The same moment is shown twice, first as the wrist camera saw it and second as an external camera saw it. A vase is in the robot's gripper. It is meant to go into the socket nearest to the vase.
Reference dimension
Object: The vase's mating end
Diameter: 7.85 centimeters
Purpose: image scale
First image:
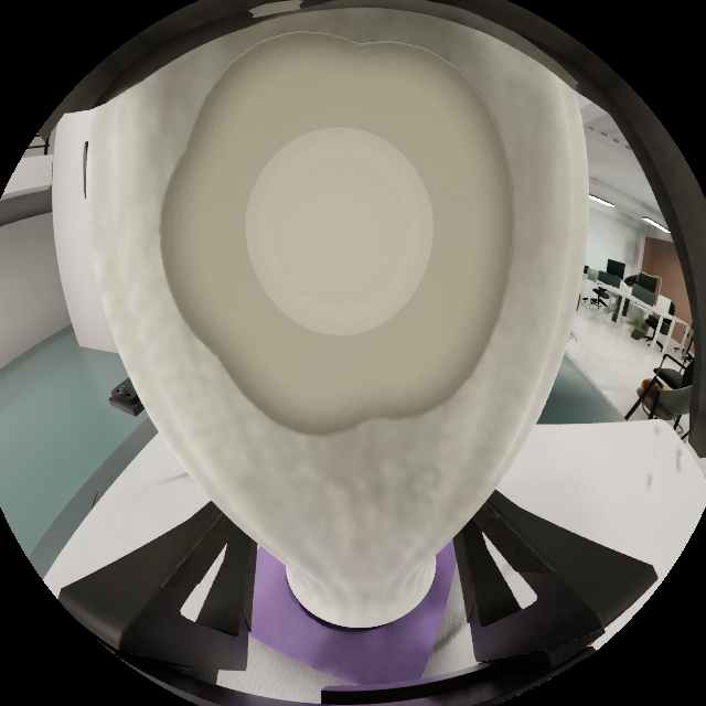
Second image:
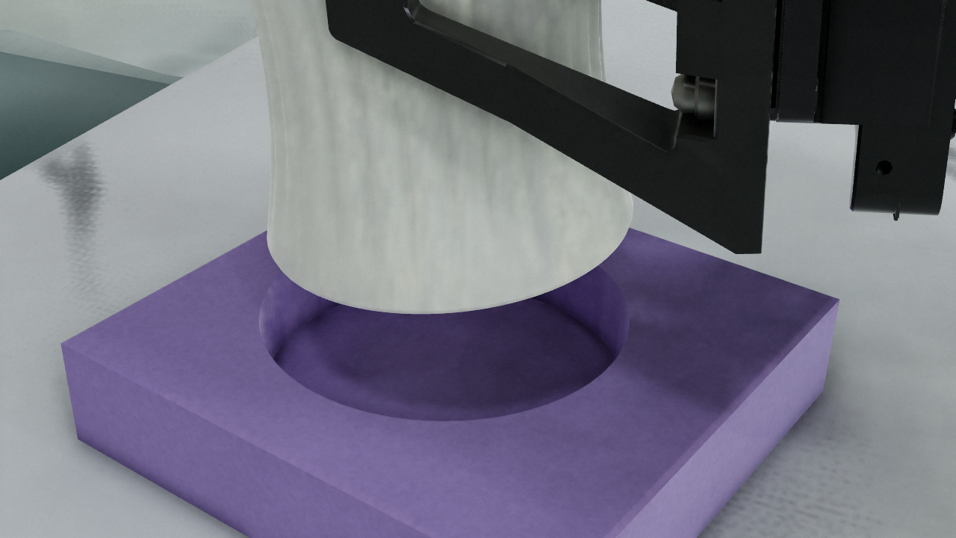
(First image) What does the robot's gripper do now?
Tilt the vase's tail end 5 degrees towards the camera, pivoting on its bottom. Move the vase 4 mm left. Then guide it straight in.
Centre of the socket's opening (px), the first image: (353, 569)
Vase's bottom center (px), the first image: (360, 560)
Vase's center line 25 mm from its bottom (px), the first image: (359, 541)
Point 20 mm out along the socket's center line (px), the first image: (352, 560)
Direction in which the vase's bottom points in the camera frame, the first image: [0.05, 0.92, 0.39]
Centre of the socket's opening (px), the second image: (444, 308)
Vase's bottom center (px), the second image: (450, 219)
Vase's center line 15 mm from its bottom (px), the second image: (443, 156)
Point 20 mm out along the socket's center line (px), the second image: (445, 229)
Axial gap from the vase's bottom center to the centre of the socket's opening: 20 mm
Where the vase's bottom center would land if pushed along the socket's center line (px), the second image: (449, 298)
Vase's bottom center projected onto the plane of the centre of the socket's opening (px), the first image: (360, 569)
